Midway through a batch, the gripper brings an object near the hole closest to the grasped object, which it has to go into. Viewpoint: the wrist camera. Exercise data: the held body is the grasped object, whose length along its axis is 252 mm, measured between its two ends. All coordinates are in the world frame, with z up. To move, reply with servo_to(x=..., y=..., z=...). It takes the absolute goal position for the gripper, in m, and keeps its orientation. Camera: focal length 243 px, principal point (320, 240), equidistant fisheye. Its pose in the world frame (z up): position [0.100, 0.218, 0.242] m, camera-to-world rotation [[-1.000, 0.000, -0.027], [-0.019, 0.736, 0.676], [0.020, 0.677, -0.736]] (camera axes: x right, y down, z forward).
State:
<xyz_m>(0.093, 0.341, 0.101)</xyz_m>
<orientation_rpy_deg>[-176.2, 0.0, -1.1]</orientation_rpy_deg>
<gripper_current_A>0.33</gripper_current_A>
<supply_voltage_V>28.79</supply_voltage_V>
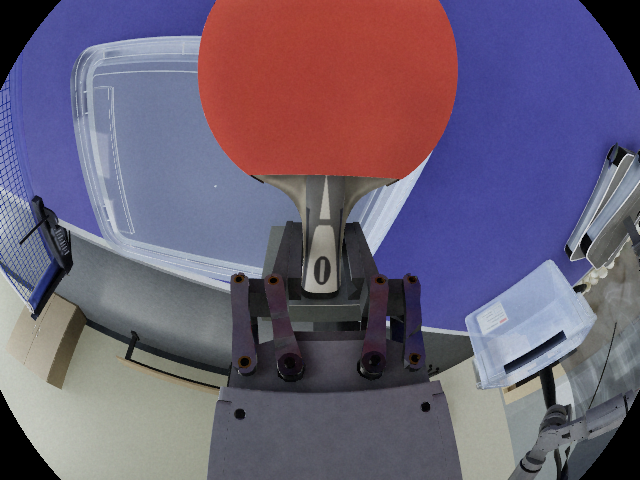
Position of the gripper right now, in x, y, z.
(0.093, 0.341, 0.101)

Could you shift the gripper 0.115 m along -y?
servo_to(x=0.093, y=0.226, z=0.101)

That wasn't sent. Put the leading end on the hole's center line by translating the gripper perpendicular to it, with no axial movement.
servo_to(x=0.094, y=0.341, z=0.104)
